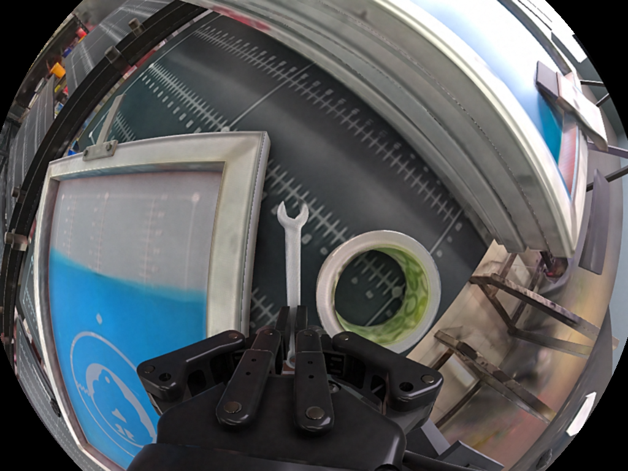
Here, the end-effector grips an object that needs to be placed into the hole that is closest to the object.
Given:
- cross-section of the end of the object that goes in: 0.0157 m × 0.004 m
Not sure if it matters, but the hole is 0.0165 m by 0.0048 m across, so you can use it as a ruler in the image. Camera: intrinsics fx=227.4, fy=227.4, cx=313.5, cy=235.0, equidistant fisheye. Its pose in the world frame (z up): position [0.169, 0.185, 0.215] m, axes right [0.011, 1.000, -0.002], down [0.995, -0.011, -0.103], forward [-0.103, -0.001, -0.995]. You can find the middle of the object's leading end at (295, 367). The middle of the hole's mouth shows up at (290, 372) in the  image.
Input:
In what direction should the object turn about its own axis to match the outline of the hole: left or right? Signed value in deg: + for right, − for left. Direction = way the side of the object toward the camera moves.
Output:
-3

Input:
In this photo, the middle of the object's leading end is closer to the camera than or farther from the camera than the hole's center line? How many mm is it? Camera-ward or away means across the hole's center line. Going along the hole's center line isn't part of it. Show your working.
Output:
Leading end at (295, 367), hole at (290, 372)
Gap along the axis ≈ 10.8 mm
Pushed straight in, it lands at (296, 378)
Its miss has a component of 5.9 px closer to the camera
Scale that way ≈ 0.55 px/mm
Offset = 5.9 / 0.55 = 10.7 mm
Final answer: Closer, 10.7 mm

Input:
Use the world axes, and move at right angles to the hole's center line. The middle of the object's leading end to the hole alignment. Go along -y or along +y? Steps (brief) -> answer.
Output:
Move right ≈ -4.2 mm, along [0.00, 0.99, -0.11]
Move farther from the camera ≈ 10.6 mm, along [0.00, -0.11, -0.99]
y: -4.2 × 0.99 + 10.6 × -0.11 = -5.3 mm
Final answer: -y

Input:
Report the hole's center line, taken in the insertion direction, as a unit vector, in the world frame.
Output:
[1.00, 0.00, 0.00]

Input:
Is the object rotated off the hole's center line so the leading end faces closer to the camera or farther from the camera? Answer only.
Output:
Farther

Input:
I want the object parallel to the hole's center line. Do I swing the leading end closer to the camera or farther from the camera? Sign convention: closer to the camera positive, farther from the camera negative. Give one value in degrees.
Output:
10

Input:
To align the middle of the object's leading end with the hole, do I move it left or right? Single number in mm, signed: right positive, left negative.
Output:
-4.2

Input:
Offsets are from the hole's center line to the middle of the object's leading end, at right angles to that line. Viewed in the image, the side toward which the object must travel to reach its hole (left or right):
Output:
Left

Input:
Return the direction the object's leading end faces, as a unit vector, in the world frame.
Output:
[0.98, -0.02, -0.18]

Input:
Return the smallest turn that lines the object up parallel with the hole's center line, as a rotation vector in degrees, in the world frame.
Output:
[0, -10, 1]
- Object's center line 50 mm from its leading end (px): (293, 312)
